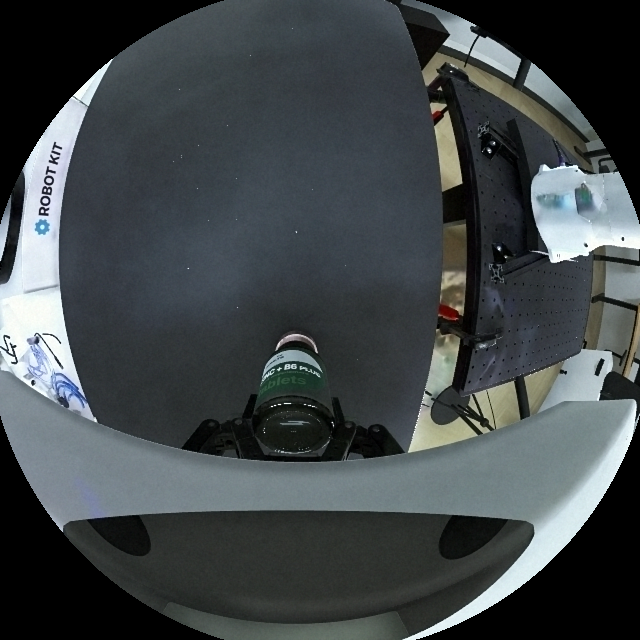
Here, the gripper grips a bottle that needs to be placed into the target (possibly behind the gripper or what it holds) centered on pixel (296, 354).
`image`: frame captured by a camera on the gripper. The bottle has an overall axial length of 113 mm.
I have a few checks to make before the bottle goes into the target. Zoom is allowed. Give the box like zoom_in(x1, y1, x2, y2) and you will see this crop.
zoom_in(220, 320, 390, 490)
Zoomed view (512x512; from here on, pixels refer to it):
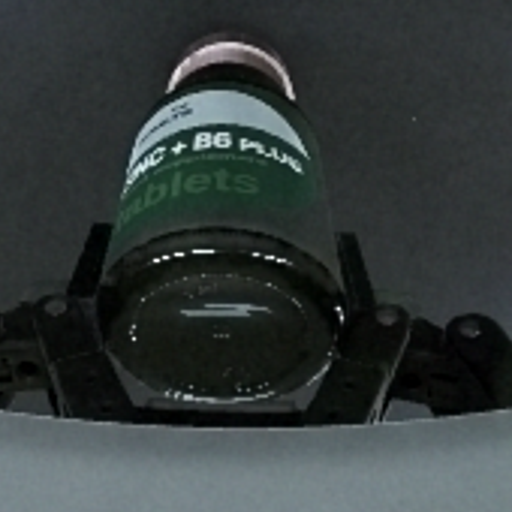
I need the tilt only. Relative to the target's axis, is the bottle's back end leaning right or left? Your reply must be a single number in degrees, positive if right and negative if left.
-1
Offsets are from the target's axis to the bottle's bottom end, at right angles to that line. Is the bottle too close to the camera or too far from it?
Too close
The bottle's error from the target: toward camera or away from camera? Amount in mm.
Toward camera, 4 mm.
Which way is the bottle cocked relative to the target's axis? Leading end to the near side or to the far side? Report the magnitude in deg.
Near side, 6°
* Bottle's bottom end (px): (228, 117)
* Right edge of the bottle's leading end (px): (290, 119)
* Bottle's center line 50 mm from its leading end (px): (225, 193)
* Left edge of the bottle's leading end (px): (166, 115)
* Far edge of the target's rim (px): (229, 156)
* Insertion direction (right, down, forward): [-0.09, -0.23, 0.97]
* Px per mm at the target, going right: 2.4
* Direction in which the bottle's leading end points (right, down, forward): [-0.07, -0.34, 0.94]
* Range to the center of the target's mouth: 29.1 cm
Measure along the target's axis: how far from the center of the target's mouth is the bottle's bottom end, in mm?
Hard to tell from this far: about 3 to 33 mm. A closer look would settle it.
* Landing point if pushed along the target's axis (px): (229, 94)
